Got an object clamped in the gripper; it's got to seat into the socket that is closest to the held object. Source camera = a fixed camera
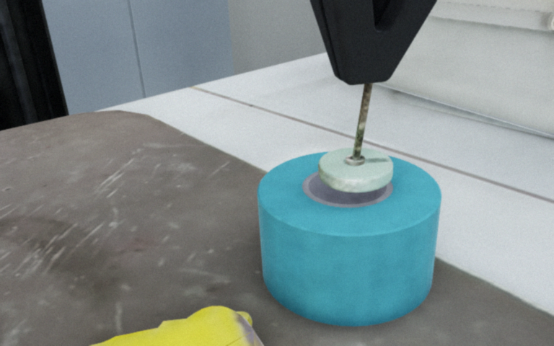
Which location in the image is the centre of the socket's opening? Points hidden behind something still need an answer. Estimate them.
(347, 185)
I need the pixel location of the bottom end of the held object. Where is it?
(355, 175)
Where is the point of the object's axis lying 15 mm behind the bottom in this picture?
(355, 131)
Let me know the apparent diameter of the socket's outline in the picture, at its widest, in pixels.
78
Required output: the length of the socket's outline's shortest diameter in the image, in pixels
35
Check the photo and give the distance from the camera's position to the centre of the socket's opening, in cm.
16.2 cm
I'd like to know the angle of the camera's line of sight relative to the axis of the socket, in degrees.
63
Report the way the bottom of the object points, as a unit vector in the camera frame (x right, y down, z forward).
[0.06, 0.89, 0.46]
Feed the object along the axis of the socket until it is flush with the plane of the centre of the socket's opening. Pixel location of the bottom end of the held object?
(354, 190)
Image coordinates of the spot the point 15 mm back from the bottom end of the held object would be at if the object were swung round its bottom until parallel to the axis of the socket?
(356, 130)
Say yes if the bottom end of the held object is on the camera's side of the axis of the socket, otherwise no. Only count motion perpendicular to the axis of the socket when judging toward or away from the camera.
yes
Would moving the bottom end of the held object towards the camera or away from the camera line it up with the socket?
away
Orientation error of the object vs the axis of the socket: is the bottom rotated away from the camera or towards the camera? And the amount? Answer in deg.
2° away
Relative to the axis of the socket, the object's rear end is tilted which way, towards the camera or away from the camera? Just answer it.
towards
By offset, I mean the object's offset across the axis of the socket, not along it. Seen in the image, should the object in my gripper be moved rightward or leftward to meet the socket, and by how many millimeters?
Leftward, 2 mm
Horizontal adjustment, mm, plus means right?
-2 mm
